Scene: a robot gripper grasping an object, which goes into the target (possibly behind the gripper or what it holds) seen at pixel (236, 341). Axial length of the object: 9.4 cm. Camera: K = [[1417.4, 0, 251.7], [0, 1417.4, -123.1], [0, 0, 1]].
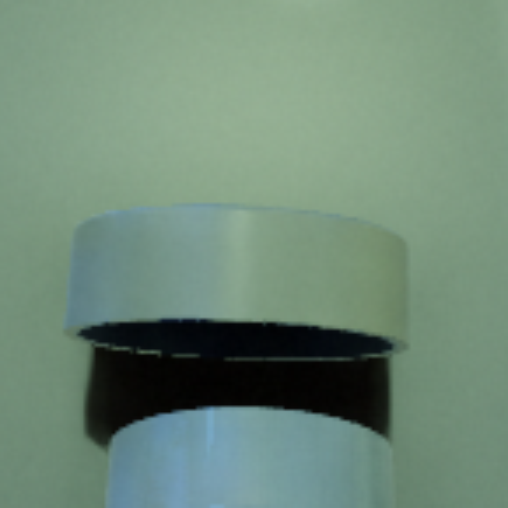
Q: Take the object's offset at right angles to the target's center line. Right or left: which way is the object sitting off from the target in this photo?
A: right
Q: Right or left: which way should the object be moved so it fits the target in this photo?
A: left
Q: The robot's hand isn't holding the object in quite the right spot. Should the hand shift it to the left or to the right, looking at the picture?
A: It should shift it to the left.
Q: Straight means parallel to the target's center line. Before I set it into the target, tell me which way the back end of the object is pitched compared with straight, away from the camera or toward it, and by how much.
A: Toward the camera by 13.3°
